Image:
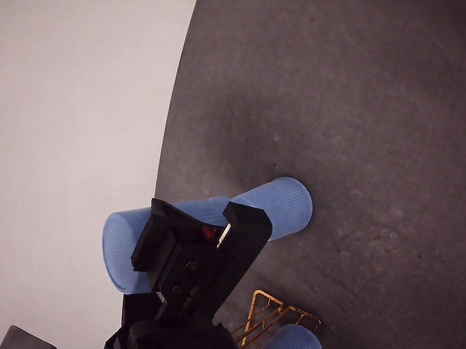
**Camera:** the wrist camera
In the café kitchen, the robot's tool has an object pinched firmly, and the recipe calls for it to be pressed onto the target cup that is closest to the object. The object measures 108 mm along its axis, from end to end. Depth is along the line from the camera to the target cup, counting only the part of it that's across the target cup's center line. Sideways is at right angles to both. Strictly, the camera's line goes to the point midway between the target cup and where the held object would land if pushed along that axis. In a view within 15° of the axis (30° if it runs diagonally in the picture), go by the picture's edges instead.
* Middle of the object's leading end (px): (219, 239)
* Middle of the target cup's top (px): (239, 222)
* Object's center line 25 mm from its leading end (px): (201, 242)
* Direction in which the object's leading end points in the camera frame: [0.60, 0.09, 0.79]
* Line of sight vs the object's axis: 41°
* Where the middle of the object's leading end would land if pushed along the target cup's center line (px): (243, 229)
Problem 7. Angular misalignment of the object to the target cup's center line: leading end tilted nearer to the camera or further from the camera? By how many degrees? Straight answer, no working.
7° further
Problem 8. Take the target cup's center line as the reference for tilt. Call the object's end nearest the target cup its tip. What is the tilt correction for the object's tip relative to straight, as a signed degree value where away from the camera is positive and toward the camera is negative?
-7°
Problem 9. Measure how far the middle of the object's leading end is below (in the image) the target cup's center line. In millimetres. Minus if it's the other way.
8
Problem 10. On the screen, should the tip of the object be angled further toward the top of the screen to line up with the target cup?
Yes
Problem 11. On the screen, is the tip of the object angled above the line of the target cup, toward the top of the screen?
No
